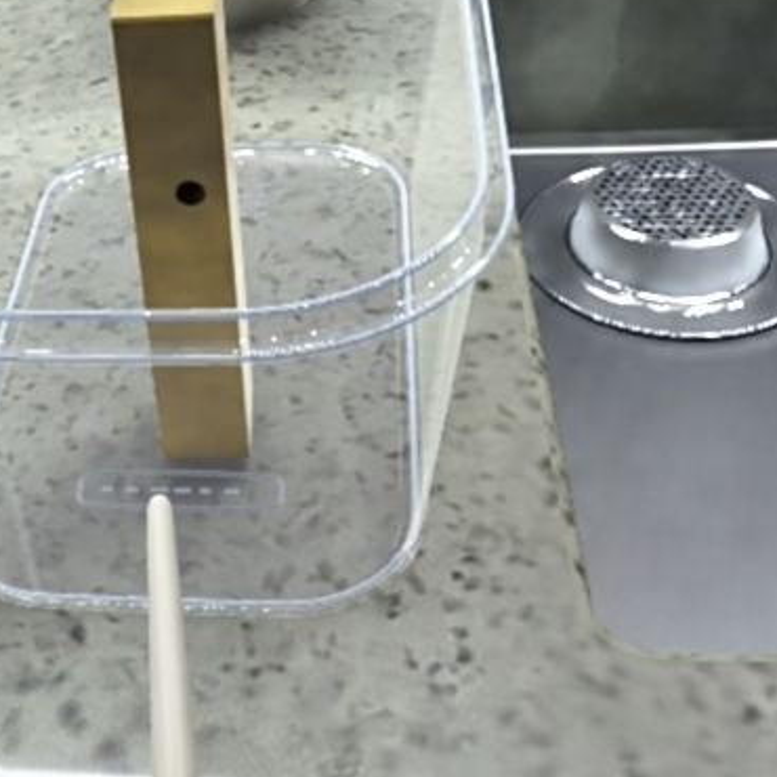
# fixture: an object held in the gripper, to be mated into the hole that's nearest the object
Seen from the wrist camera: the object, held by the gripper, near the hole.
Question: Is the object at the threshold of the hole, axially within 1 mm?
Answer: no
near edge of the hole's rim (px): (191, 180)
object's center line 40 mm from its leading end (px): (172, 730)
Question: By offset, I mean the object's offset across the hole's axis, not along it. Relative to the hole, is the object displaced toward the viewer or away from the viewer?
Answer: Toward the viewer
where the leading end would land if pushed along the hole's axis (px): (190, 189)
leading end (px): (159, 500)
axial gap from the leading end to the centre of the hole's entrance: 77.7 mm
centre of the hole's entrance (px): (190, 193)
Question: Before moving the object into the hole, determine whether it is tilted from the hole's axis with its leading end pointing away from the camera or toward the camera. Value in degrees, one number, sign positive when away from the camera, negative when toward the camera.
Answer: 5
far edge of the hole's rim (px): (189, 205)
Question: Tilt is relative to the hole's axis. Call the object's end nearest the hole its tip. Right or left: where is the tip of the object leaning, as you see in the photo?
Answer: left
